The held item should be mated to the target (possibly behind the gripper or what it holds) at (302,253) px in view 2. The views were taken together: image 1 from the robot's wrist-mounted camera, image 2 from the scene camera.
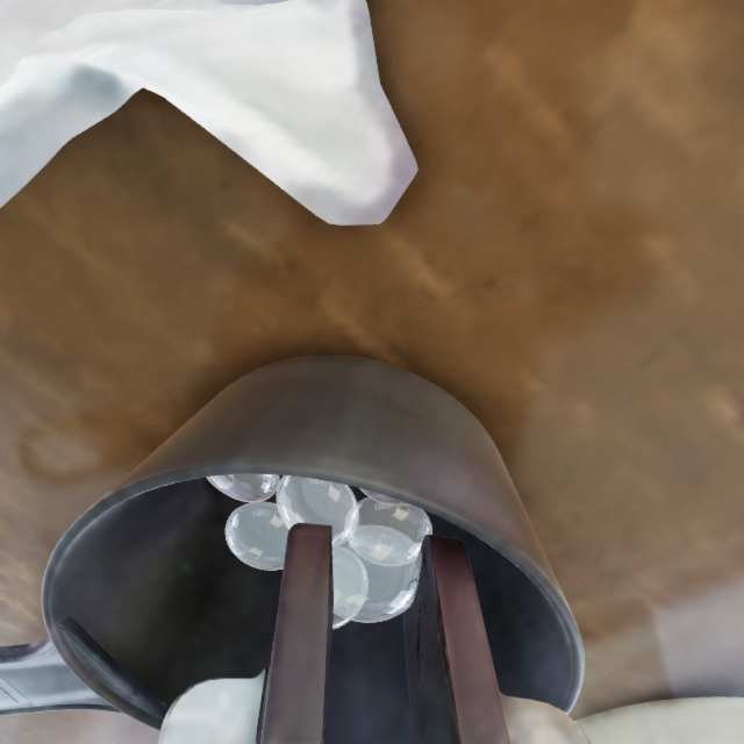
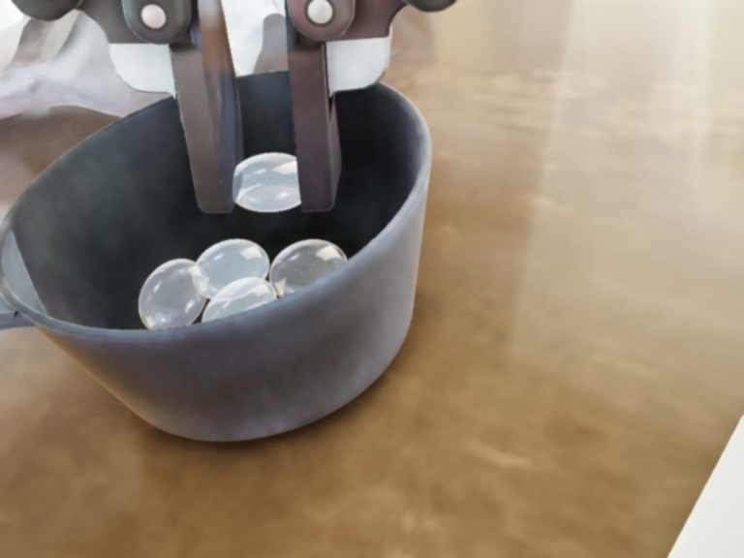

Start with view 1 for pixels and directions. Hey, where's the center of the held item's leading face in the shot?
(368, 559)

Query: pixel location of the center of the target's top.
(393, 486)

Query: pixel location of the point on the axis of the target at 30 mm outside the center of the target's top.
(373, 623)

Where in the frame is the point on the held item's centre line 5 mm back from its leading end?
(369, 580)

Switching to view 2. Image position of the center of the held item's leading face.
(273, 197)

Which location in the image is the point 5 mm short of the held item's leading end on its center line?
(270, 176)

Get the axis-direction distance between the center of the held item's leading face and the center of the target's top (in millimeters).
17.3

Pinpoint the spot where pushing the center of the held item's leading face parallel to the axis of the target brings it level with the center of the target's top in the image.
(292, 256)

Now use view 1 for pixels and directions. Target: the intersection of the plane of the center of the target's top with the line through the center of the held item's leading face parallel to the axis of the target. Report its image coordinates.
(380, 487)

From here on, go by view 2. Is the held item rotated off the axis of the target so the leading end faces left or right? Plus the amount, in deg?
11° left

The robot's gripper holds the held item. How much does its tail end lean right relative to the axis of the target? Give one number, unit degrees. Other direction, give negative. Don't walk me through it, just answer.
11

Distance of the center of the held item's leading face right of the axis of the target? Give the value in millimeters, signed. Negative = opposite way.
-2.6

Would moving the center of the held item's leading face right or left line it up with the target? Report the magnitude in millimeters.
2.6 mm right

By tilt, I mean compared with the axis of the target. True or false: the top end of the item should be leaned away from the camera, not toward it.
False

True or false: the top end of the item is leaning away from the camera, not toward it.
True

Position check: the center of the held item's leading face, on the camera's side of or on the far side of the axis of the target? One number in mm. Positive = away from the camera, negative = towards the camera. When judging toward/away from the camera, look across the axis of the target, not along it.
-0.2

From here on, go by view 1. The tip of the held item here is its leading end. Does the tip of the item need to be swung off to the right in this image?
Yes.

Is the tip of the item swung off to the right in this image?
No.

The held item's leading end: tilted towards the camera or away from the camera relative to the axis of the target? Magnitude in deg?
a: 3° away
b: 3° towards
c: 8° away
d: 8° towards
c
